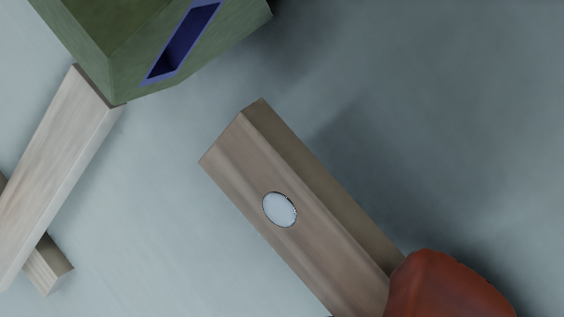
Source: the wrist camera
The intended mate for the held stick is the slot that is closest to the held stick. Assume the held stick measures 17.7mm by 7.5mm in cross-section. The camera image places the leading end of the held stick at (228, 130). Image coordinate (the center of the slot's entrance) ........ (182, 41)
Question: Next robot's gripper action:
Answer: Swing the held stick's back end 6° toward the viewer, pivoting on its leading end. Roll it 5° clockwise, as seen from its back end. Shift the held stick 4.1 mm to the right and 6.4 mm toward the viewer. Then guide it straight in.
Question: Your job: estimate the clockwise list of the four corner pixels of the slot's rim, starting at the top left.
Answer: (190, 8), (221, 1), (175, 70), (145, 79)
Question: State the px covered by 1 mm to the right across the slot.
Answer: 5.4
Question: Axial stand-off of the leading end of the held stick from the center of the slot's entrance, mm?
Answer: 16.8 mm
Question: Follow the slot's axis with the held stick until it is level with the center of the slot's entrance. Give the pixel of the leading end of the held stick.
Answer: (173, 65)
